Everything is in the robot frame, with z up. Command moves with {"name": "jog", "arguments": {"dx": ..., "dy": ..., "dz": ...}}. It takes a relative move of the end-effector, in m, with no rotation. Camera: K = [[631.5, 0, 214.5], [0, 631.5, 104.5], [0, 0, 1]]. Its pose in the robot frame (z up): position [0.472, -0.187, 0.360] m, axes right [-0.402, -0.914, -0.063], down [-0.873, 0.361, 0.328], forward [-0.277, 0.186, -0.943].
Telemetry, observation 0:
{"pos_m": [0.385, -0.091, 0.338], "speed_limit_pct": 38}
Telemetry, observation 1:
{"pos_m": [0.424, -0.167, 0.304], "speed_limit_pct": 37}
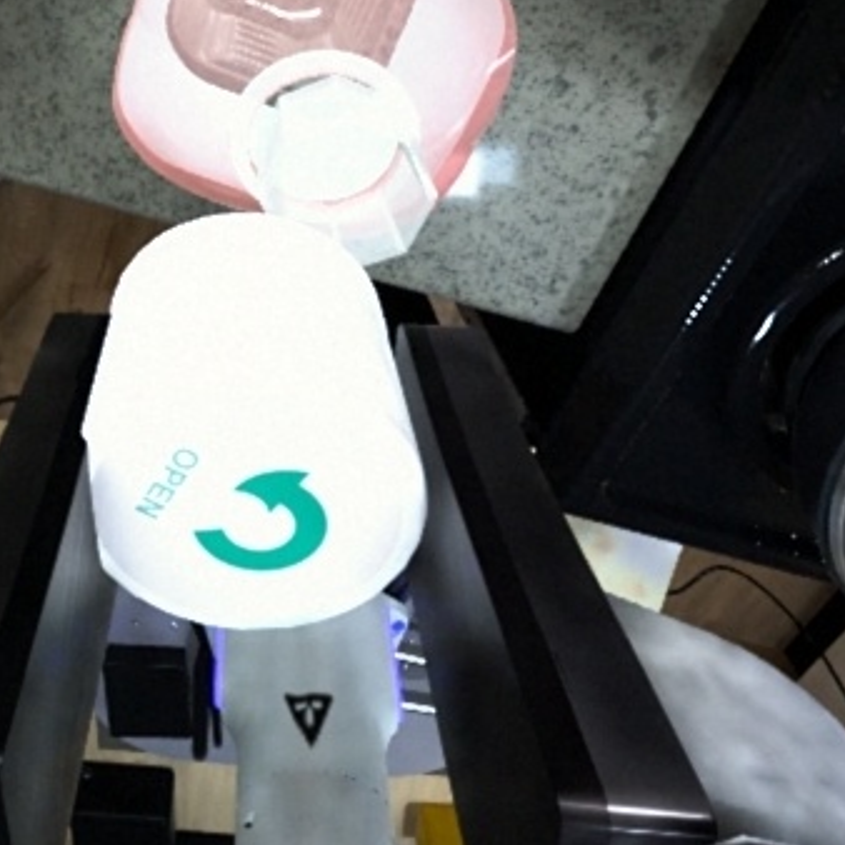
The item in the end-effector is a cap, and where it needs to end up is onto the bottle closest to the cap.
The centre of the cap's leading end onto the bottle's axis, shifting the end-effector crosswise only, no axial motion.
{"name": "jog", "arguments": {"dx": 0.001, "dy": -0.016, "dz": 0.000}}
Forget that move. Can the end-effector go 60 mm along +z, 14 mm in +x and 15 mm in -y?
{"name": "jog", "arguments": {"dx": 0.014, "dy": -0.015, "dz": 0.060}}
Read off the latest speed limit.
37%
